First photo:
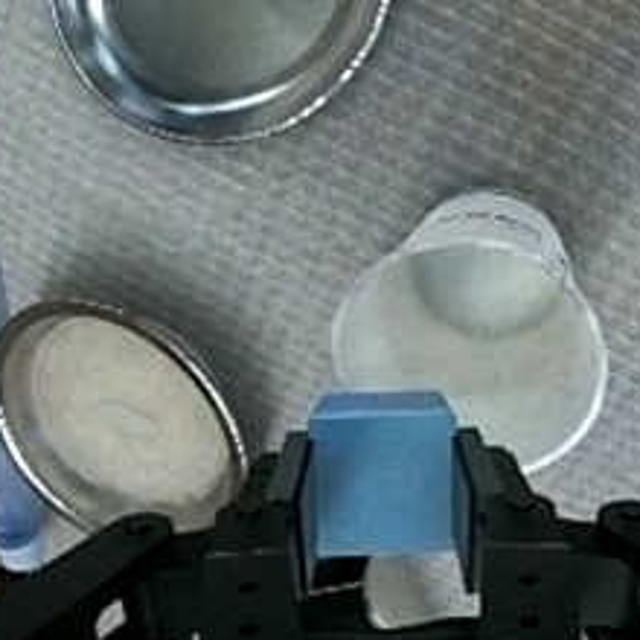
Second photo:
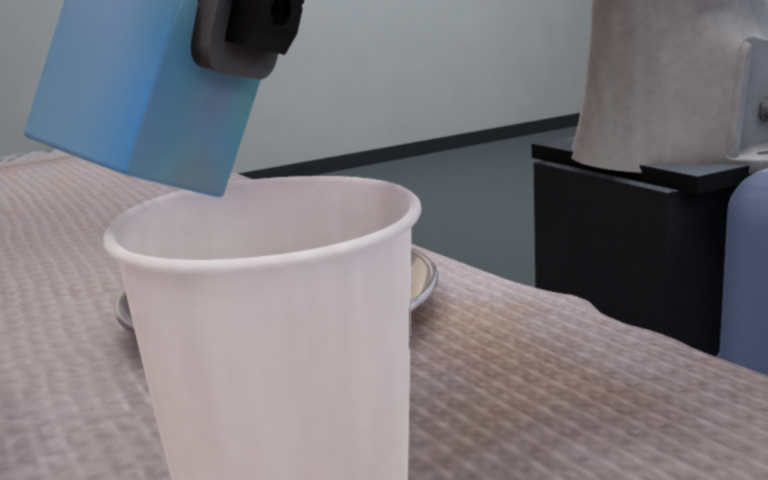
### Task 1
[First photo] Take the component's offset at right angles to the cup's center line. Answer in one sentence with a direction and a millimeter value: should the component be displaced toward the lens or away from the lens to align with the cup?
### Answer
It should be displaced 23 mm toward the lens.
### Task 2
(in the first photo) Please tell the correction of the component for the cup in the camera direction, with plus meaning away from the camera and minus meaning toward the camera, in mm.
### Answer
-23 mm
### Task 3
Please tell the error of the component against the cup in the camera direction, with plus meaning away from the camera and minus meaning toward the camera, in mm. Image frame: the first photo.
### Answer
+23 mm
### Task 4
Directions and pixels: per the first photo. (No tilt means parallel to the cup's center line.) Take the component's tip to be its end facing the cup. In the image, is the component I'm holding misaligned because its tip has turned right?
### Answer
No
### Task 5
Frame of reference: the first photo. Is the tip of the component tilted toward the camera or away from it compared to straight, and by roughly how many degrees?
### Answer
Away from the camera, 25°
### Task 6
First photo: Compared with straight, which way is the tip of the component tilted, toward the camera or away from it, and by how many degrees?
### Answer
Away from the camera, 25°
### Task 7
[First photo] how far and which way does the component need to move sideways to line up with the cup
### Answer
16 mm right
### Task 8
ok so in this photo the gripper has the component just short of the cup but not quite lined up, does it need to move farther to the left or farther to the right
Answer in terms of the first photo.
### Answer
farther to the right
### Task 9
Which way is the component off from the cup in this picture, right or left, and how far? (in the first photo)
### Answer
Left, 16 mm
